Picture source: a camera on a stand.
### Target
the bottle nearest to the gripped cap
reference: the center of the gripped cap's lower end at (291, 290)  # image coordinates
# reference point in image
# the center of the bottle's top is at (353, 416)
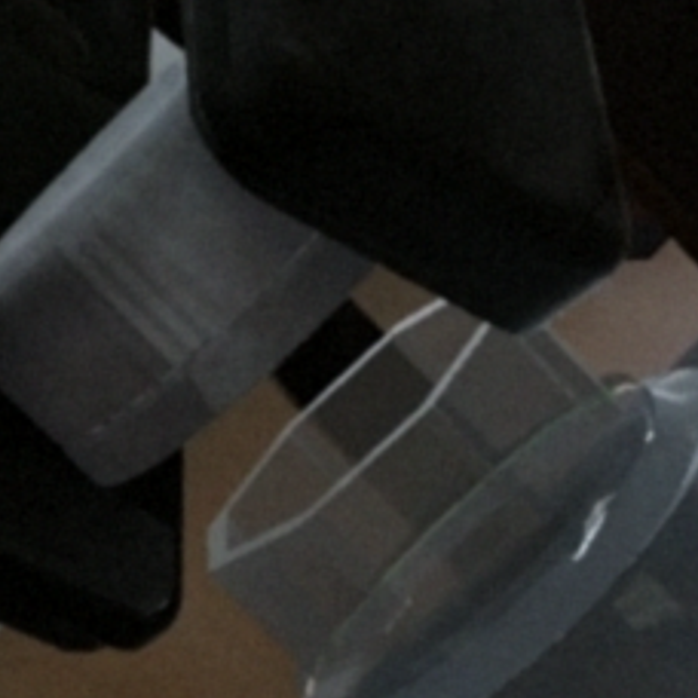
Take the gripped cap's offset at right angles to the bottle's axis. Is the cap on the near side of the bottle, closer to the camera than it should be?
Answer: Yes
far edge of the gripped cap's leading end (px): (265, 265)
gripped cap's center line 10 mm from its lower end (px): (156, 155)
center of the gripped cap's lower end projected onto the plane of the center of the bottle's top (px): (395, 398)
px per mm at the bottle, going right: 18.5
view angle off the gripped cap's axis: 81°
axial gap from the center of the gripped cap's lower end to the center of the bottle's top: 7.9 mm
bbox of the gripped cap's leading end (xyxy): [98, 94, 495, 489]
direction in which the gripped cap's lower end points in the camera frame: [0.71, 0.69, 0.12]

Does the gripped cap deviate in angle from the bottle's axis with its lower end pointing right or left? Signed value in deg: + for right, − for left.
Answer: 1

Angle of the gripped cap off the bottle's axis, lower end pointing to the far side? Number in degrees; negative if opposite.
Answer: 0

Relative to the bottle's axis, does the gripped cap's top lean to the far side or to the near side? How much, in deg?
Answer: 0°
